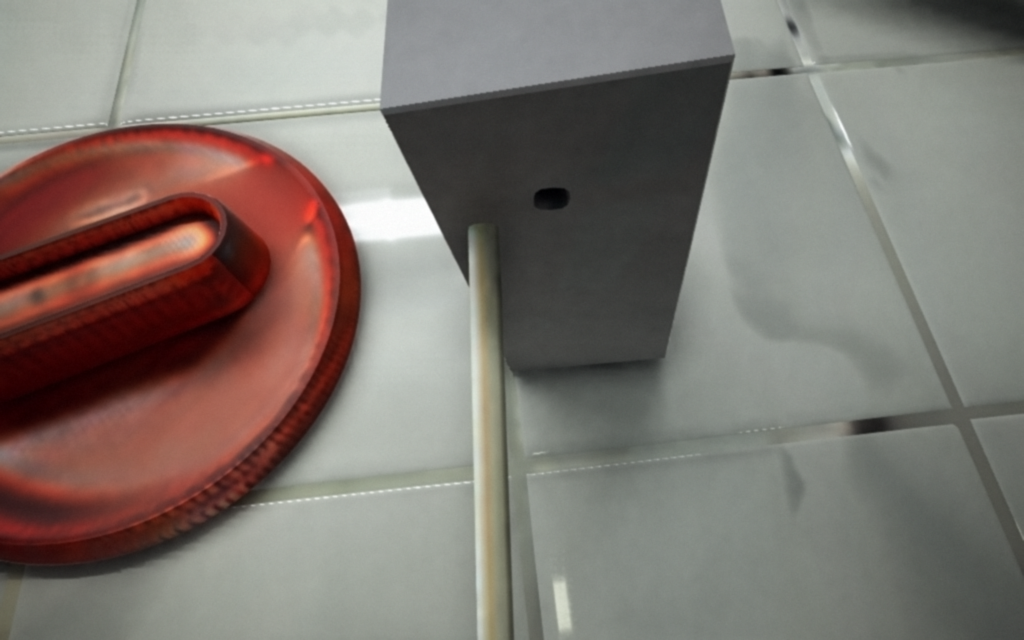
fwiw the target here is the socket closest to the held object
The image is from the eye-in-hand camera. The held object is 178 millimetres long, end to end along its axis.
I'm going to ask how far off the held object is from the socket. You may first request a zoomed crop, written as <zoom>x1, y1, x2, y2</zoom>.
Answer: <zoom>300, 80, 640, 420</zoom>
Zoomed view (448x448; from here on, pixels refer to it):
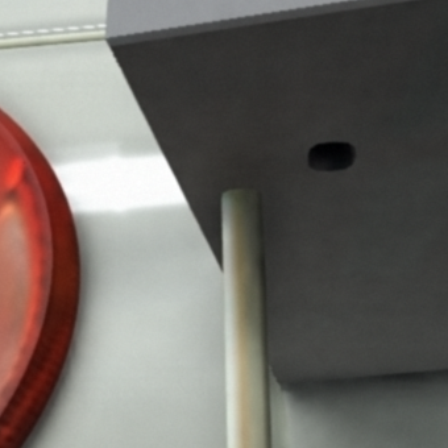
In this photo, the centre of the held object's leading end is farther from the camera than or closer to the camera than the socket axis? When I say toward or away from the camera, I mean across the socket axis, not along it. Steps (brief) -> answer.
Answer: Leading end at [242, 199], socket at [331, 157]
Gap along the axis ≈ 2.7 mm
Pushed straight in, it lands at [241, 177]
Its miss has a component of 15.8 px farther from the camera
Scale that way ≈ 5.59 px/mm
Offset = 15.8 / 5.59 = 2.8 mm
Answer: Farther
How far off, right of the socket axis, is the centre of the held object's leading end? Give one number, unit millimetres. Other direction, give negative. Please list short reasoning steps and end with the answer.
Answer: Leading end at [242, 199], socket at [331, 157]
Gap along the axis ≈ 2.7 mm
Pushed straight in, it lands at [241, 177]
Its miss has a component of 90.5 px left
Scale that way ≈ 9.49 px/mm
Offset = 90.5 / 9.49 = 9.5 mm
Answer: -9.5
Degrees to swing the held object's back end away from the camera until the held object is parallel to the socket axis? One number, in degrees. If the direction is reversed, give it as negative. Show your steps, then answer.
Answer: Leading end at [242, 199]
20 mm back along its center line: [247, 382]
If it were straight, that would be at [246, 377]
The difference has a component of 5.1 px farther from the camera
At about 3.59 px/mm, that's 5.1 / 3.59 = 1.4 mm
Its back end leans asin(1.4 / 20) = 4° that way, so its leading end points closer to the camera
Answer: -4
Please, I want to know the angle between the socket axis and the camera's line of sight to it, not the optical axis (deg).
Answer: 54 deg
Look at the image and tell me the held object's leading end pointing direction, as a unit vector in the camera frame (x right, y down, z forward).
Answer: [-0.04, -0.94, 0.35]
